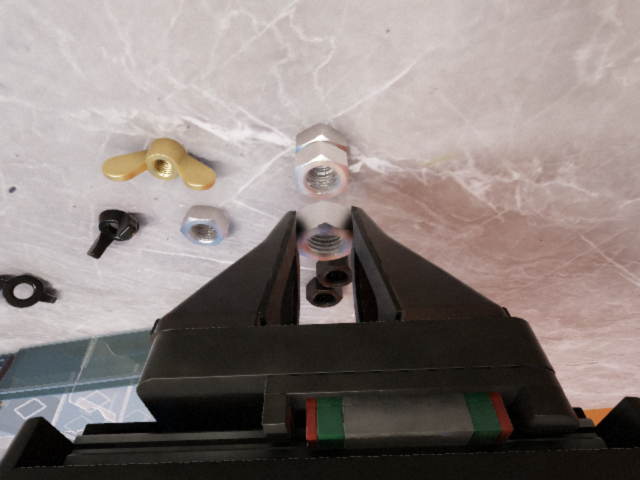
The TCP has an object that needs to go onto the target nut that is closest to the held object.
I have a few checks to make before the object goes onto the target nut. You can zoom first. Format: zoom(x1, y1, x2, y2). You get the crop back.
zoom(260, 130, 410, 280)
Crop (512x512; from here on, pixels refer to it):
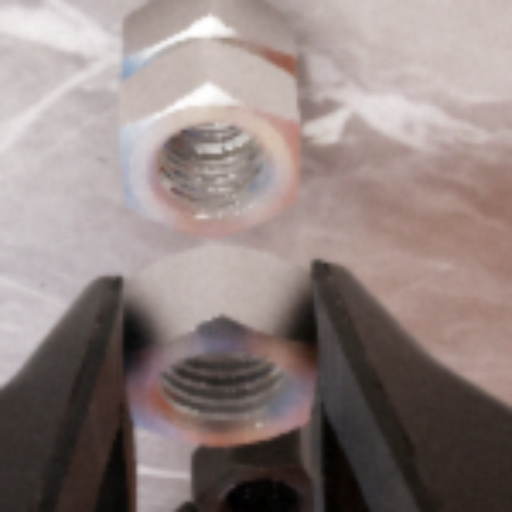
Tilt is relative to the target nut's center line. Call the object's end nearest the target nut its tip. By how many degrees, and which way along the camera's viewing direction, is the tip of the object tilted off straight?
7° toward the camera
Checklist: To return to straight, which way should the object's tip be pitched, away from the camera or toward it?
The tip should be pitched 7° away from the camera.
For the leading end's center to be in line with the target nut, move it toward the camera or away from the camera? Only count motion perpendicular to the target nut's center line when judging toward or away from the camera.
away
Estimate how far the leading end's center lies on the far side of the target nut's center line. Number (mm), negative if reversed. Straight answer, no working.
-3
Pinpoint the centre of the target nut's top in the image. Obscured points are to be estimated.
(210, 172)
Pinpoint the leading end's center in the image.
(219, 308)
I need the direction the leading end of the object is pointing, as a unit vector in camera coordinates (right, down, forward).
[-0.02, -0.83, 0.55]
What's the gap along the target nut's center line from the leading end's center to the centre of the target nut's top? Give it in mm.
27 mm
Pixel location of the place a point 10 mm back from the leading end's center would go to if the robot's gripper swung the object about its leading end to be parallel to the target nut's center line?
(221, 373)
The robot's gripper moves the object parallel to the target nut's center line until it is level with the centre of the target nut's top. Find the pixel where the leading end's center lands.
(214, 157)
